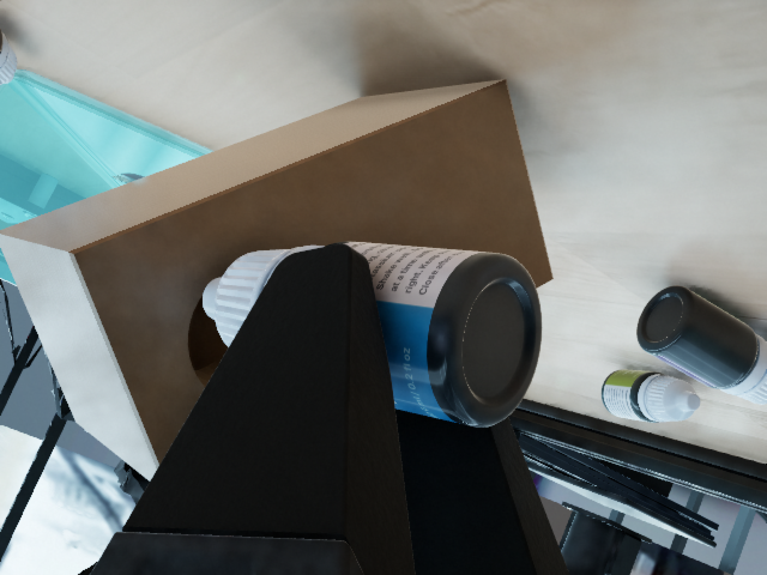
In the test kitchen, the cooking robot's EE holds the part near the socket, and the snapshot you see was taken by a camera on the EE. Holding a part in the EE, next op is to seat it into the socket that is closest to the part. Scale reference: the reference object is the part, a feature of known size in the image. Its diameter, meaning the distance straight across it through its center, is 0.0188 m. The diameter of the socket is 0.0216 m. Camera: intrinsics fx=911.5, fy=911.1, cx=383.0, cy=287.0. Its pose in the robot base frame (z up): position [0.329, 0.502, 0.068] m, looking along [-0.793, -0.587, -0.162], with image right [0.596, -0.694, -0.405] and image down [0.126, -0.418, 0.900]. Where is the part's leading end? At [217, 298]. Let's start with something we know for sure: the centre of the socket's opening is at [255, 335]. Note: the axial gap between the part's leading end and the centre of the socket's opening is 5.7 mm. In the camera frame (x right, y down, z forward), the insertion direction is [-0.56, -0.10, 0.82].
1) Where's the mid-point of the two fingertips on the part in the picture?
[394, 284]
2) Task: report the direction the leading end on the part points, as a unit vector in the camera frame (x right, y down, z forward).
[-0.76, -0.09, 0.64]
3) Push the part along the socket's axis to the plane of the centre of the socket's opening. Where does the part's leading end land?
[200, 293]
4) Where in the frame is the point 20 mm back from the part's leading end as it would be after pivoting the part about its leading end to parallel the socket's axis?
[284, 317]
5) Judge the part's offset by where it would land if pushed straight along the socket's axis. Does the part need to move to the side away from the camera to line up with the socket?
Yes
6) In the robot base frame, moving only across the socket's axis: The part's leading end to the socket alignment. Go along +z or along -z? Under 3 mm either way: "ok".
ok
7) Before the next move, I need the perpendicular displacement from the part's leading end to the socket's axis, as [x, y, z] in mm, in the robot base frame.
[0.6, -10.9, 1.9]
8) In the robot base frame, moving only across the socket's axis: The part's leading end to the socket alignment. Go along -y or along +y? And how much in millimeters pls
10.9 mm -y
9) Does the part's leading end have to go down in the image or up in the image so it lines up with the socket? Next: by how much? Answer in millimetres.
3.5 mm down
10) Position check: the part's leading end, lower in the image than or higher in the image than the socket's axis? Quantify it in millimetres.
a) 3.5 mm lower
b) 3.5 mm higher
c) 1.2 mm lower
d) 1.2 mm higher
b
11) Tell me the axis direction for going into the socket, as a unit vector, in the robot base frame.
[-1.00, -0.05, 0.00]
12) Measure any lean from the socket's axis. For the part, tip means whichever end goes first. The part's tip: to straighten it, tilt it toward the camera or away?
Away, by 15°.
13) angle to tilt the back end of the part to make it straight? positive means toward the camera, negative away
+15°
